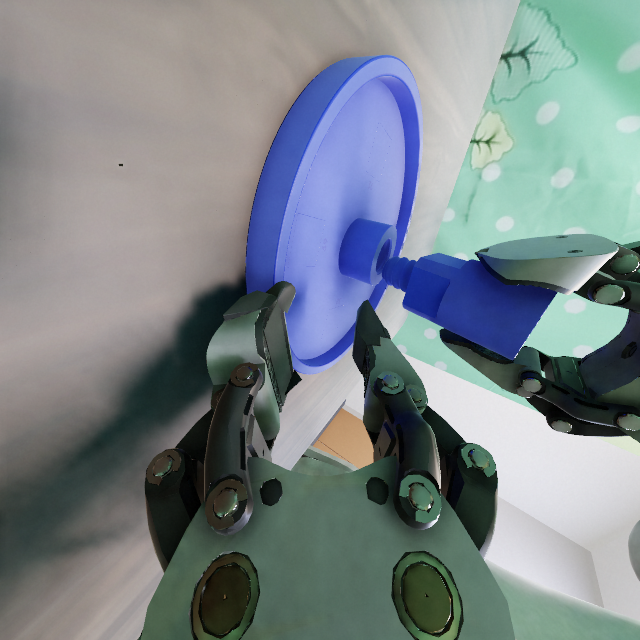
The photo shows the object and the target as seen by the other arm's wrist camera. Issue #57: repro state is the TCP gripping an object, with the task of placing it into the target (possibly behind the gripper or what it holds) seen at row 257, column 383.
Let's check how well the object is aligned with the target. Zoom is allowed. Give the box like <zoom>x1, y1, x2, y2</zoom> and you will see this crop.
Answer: <zoom>360, 180, 520, 340</zoom>
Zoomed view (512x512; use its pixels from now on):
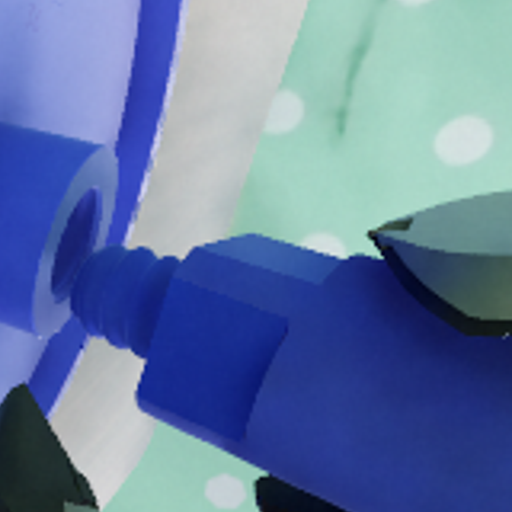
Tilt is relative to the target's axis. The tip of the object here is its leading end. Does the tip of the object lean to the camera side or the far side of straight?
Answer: It leans to the far side, by 14°.
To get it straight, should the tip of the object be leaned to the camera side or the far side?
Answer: Lean it 14° to the camera side.
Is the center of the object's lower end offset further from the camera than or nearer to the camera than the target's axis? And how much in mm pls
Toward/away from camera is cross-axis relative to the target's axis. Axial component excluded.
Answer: Unclear from this view: somewhere between 6.0 mm nearer and 5.0 mm further. I'd look again from closer, or from another side.
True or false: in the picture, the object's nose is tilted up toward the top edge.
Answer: True
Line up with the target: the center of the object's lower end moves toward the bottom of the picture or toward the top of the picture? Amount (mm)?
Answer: up, 6.6 mm
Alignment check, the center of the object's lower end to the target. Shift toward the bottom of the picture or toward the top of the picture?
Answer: up
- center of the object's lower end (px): [91, 282]
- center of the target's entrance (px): [76, 246]
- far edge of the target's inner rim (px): [91, 251]
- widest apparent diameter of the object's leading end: 81 px
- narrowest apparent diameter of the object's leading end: 37 px
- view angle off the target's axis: 73 degrees
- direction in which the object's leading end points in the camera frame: [-0.67, -0.44, 0.60]
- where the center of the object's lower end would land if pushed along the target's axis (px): [69, 276]
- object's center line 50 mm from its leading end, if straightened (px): [325, 354]
